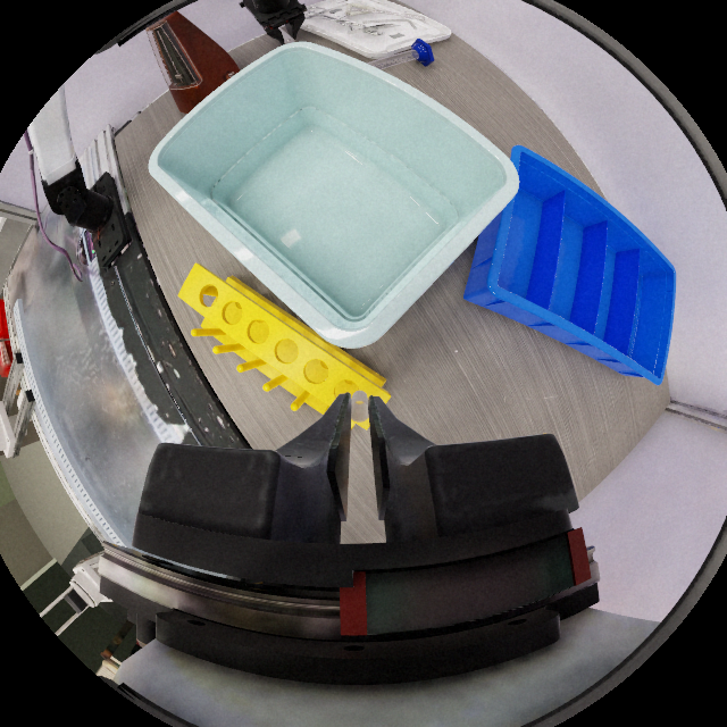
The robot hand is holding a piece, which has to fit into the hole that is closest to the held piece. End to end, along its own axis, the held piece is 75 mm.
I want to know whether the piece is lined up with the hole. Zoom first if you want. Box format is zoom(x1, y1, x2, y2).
zoom(300, 340, 420, 460)
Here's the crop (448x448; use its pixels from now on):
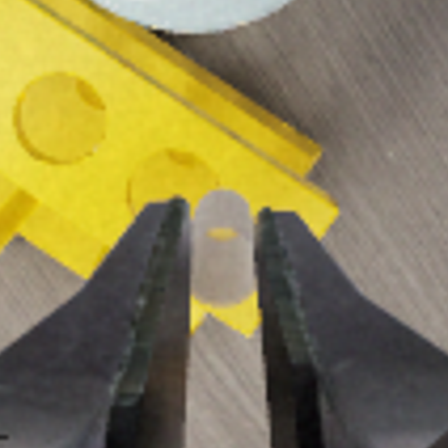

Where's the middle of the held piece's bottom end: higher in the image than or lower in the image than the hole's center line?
Higher

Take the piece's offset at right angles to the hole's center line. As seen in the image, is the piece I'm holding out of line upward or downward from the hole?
upward

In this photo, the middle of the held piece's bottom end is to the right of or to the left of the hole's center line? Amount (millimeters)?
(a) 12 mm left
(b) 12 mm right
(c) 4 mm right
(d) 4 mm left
b

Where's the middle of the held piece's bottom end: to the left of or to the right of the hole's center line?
Right

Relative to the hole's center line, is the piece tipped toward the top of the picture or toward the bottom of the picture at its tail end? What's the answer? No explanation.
Up

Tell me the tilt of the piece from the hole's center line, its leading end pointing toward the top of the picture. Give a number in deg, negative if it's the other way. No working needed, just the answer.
-8
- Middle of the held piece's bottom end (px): (223, 213)
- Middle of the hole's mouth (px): (173, 195)
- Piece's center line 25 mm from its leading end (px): (222, 226)
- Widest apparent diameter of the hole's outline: 93 px
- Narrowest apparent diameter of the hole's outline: 90 px
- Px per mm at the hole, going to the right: 4.3

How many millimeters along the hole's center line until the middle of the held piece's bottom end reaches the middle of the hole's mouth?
Can't tell exactly when looking along the axis: roughly 4 to 29 mm. A side view would help.
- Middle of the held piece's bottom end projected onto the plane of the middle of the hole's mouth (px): (224, 189)
